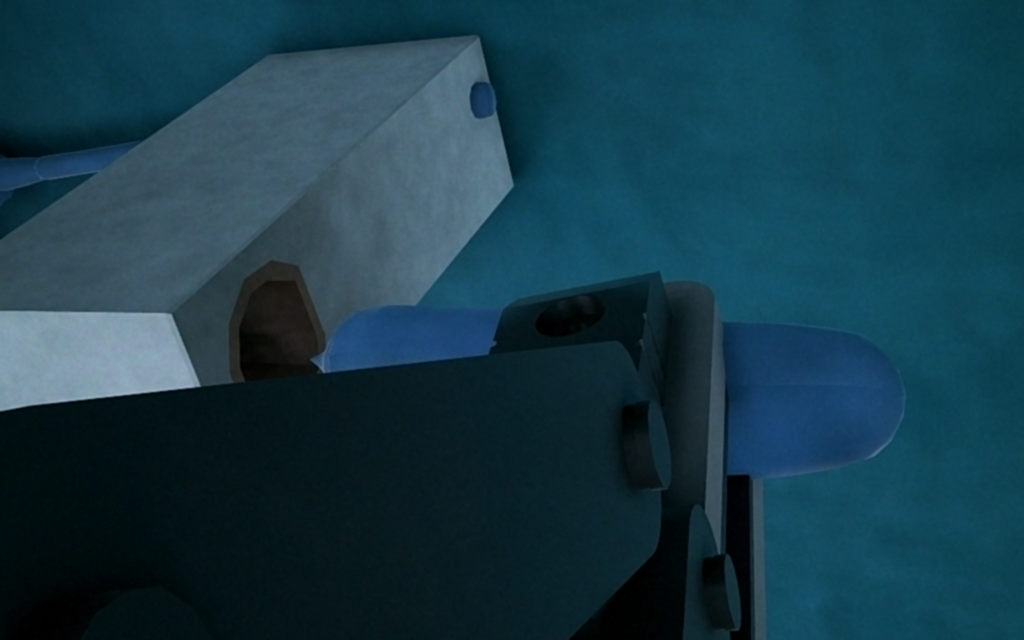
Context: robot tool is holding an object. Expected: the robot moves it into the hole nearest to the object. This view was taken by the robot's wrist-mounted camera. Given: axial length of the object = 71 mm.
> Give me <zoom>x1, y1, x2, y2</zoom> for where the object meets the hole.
<zoom>130, 190, 410, 470</zoom>
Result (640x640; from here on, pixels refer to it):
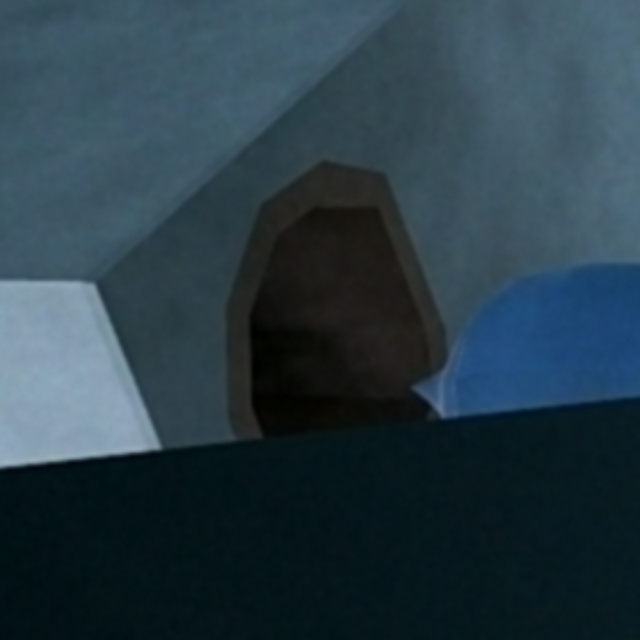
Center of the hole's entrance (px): [346, 354]
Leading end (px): [410, 387]
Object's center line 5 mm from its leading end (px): [484, 395]
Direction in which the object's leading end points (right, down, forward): [-0.86, -0.07, 0.51]
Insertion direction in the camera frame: [-0.91, -0.01, 0.42]
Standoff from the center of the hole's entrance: 7 mm
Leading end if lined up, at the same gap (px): [454, 357]
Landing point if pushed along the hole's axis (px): [300, 383]

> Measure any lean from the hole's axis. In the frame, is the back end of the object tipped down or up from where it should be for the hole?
down

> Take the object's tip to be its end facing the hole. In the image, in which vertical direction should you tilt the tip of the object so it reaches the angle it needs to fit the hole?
Down

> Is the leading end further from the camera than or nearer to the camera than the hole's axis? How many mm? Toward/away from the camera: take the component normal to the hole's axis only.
4 mm nearer
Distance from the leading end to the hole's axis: 4 mm
